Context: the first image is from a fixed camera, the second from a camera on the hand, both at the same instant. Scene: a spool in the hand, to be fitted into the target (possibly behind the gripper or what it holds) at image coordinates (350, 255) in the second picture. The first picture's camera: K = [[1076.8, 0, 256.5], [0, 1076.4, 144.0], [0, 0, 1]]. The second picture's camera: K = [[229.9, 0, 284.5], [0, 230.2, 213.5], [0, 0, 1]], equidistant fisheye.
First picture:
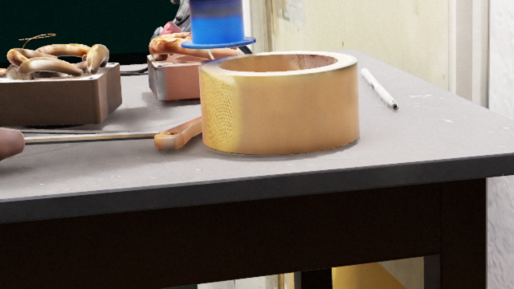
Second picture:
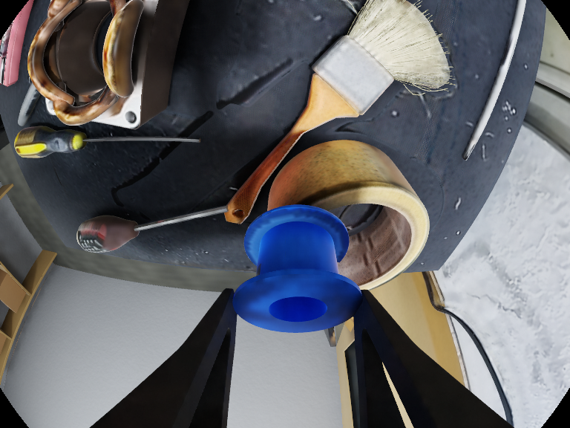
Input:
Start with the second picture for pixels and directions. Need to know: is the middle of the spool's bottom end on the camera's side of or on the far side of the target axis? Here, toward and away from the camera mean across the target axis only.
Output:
Camera's side
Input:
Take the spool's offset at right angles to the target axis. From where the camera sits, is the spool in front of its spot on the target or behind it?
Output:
in front
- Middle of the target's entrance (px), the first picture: x=278, y=62
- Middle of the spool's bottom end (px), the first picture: x=218, y=44
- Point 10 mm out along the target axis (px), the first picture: x=277, y=47
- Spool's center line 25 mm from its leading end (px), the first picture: x=216, y=6
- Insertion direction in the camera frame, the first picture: [0.05, 0.97, 0.22]
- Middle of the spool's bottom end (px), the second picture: x=296, y=245
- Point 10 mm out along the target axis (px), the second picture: x=354, y=269
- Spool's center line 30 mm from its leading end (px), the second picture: x=298, y=301
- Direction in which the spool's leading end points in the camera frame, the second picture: [0.01, -0.64, 0.77]
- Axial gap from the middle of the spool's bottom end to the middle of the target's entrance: 12.0 mm
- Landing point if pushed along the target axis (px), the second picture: x=296, y=228
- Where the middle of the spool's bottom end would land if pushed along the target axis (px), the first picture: x=219, y=61
